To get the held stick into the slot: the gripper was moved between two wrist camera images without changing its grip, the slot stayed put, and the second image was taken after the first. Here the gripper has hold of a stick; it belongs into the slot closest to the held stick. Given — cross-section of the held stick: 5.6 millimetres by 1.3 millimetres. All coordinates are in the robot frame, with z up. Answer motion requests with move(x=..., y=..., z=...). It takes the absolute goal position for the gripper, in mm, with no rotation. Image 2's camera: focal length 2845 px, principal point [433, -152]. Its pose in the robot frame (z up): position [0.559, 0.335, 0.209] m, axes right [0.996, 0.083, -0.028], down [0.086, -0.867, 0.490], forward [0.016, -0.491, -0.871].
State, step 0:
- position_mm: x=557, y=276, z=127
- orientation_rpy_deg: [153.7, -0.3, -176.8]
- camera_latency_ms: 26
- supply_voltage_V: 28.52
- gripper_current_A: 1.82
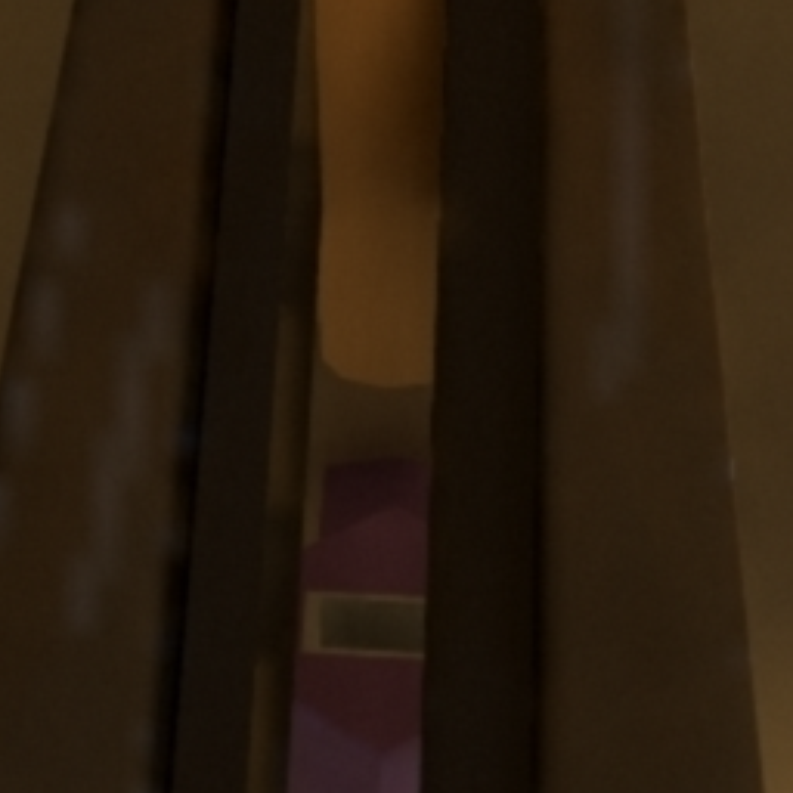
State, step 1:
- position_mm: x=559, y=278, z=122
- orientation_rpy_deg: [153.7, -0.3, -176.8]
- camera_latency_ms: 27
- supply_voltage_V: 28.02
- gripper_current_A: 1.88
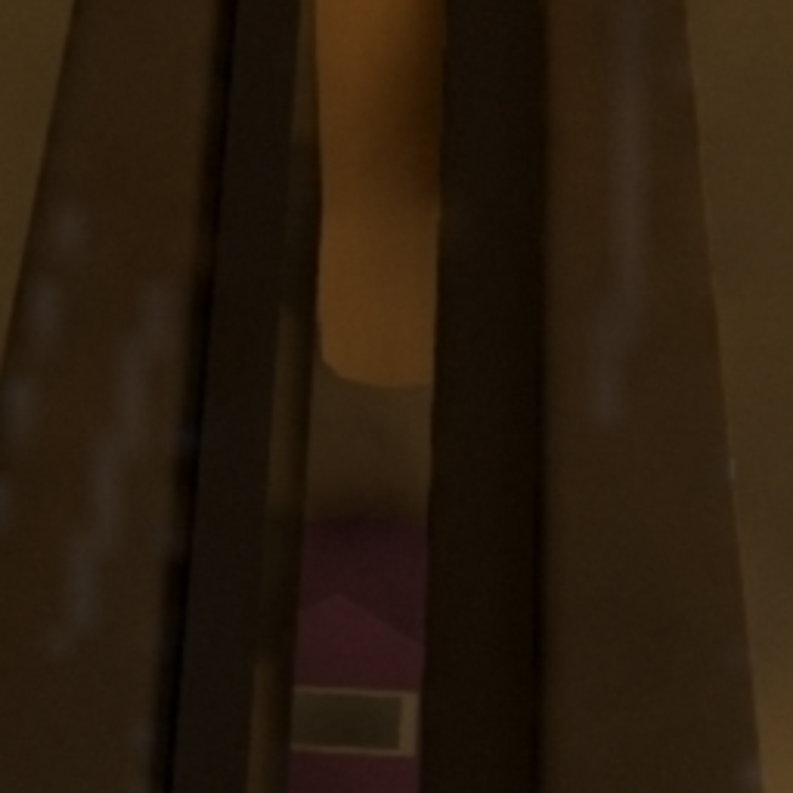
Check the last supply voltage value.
28.02 V

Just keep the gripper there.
move(x=559, y=278, z=122)
